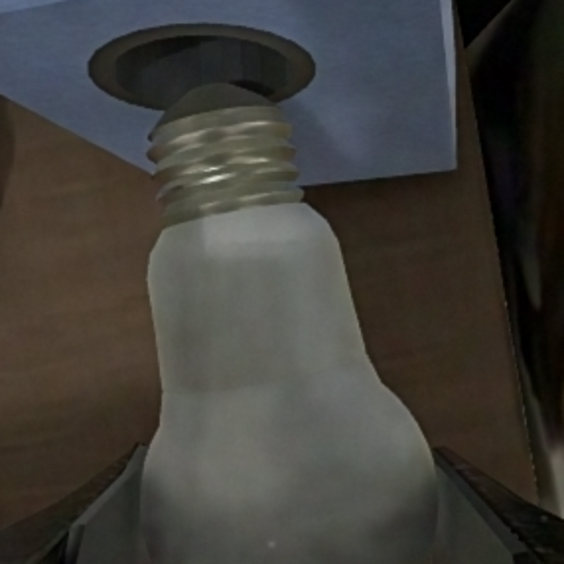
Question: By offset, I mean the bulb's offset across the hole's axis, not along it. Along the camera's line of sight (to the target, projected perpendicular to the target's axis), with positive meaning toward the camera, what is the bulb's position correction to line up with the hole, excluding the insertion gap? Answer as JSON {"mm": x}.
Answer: {"mm": 1.6}

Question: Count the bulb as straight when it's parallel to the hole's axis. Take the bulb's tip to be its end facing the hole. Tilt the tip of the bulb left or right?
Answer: Right

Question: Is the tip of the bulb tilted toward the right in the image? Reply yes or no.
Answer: no

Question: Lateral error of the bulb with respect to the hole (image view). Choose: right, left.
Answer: Right

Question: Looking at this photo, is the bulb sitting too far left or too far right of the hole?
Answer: It's sitting too far right.

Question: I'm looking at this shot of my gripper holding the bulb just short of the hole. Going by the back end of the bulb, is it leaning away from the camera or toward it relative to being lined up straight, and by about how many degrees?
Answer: Away from the camera, 6°

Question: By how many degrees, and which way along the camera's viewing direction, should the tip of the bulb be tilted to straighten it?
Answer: 6° away from the camera
